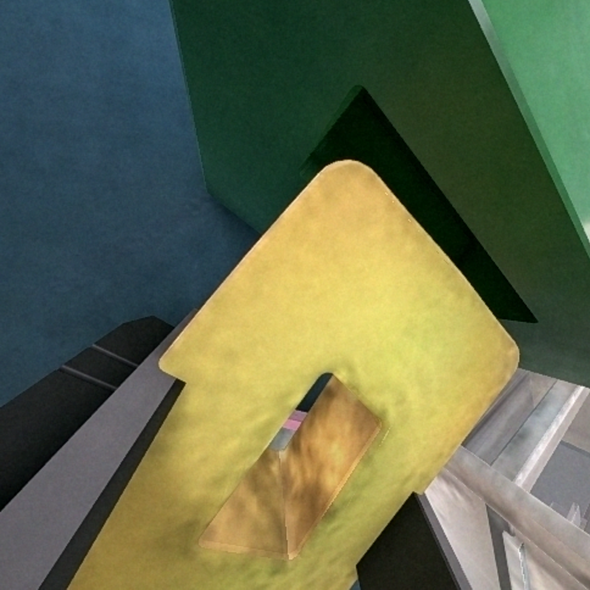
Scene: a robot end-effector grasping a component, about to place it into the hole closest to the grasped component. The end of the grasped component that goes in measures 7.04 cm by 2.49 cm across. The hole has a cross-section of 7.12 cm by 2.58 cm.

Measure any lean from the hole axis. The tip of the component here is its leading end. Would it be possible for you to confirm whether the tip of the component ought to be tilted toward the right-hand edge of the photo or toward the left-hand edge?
It ought to be tilted toward the left-hand edge.
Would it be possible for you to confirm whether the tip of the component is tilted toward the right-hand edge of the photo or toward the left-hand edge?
It is tilted toward the right-hand edge.
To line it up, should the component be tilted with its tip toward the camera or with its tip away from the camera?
Tilt it 10° with its tip away from the camera.
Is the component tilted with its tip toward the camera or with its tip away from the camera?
It's tilted 10° with its tip toward the camera.
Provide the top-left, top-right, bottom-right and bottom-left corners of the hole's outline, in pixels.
x=357, y=78, x=540, y=324, x=440, y=311, x=296, y=172
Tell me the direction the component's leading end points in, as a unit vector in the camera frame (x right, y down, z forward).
[0.62, -0.79, 0.02]
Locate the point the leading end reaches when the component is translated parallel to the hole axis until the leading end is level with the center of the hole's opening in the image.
x=422, y=253
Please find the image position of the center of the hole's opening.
x=418, y=248
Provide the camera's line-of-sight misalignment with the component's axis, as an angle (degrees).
69
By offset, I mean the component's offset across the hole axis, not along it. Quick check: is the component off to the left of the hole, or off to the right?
It's off to the right.
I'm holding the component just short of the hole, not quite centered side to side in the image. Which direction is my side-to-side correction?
Leftward.
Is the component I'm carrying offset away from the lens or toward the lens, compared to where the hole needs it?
It's offset away from the lens.
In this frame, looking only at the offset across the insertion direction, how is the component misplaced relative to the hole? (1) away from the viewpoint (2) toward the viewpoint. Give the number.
1
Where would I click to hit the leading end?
x=417, y=264
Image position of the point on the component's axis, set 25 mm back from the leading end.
x=359, y=339
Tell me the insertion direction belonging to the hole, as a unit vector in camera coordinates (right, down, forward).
[0.51, -0.82, 0.25]
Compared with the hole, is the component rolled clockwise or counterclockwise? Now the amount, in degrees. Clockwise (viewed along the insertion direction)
1° counterclockwise
